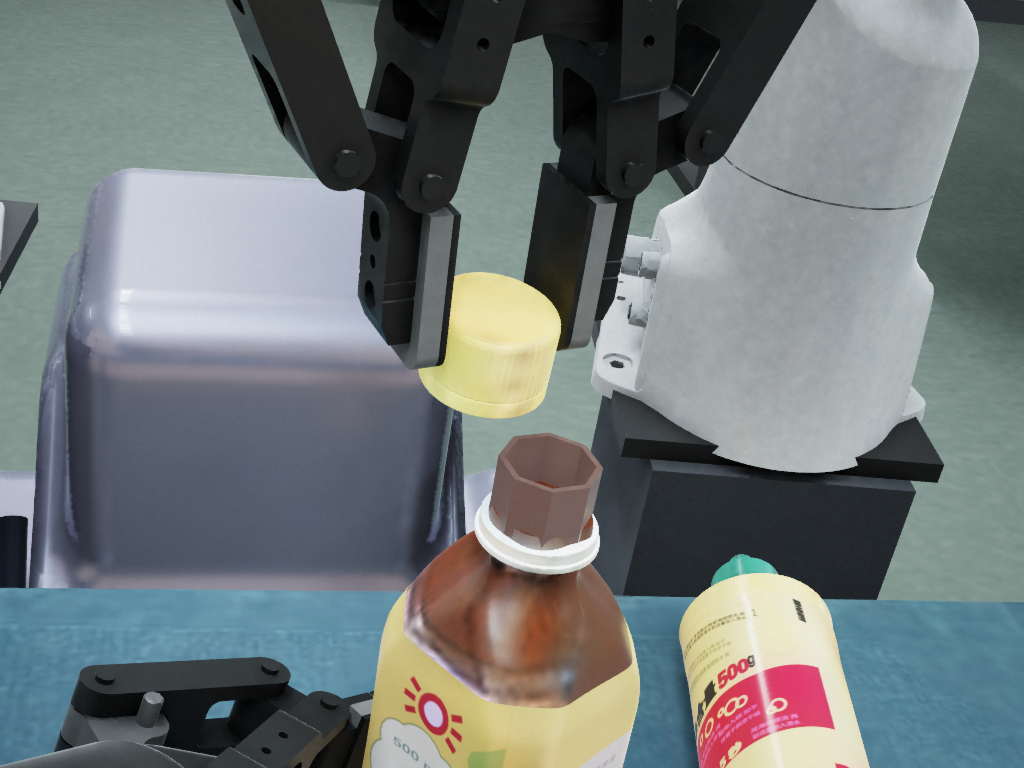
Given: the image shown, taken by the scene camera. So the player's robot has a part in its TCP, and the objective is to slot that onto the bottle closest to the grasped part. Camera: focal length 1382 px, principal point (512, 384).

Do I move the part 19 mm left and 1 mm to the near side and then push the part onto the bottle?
No. That move goes the wrong way. Tilt the part's rear end 3° left and 6° to the far side, pivoting on its lower end. Shift the part 19 mm right and 1 mm to the near side. Then slide it straight on.
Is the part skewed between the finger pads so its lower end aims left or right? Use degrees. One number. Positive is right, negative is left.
-1
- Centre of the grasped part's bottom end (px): (483, 377)
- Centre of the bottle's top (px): (551, 461)
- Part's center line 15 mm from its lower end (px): (495, 323)
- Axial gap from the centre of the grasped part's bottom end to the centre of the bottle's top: 19 mm
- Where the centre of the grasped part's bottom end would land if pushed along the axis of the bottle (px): (472, 444)
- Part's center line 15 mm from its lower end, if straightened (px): (492, 319)
